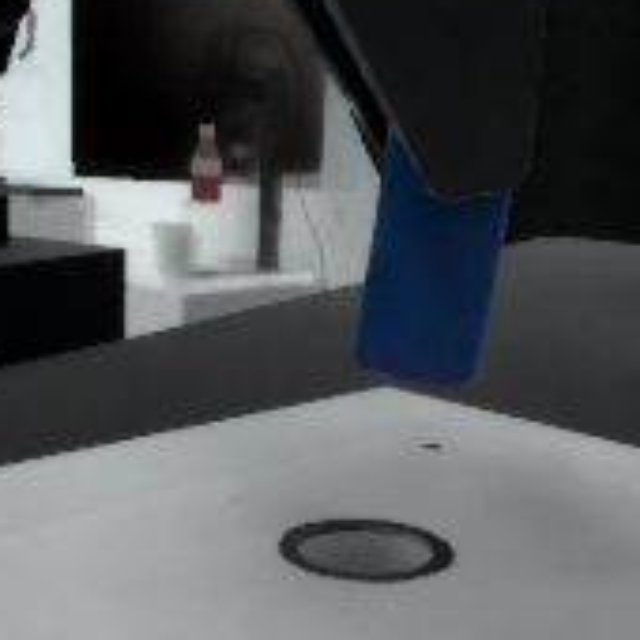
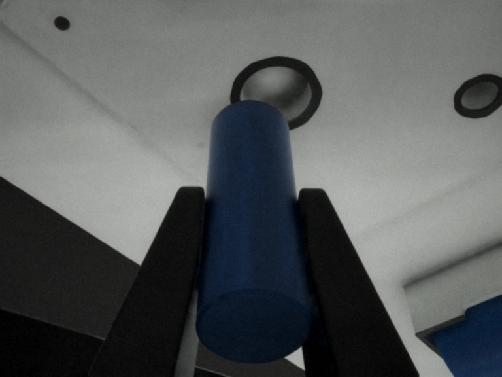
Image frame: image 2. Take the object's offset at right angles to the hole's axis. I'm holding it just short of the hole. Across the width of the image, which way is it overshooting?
To the left.
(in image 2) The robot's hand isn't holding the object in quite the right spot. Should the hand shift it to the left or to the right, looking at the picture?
It should shift it to the right.
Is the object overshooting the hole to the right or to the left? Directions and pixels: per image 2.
left
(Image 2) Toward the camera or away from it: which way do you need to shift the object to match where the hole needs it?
Away
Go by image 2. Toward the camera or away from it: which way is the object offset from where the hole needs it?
Toward
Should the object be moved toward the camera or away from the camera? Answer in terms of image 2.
away from the camera
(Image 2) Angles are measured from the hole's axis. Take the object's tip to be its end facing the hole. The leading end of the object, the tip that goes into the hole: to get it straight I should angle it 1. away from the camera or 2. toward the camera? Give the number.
2
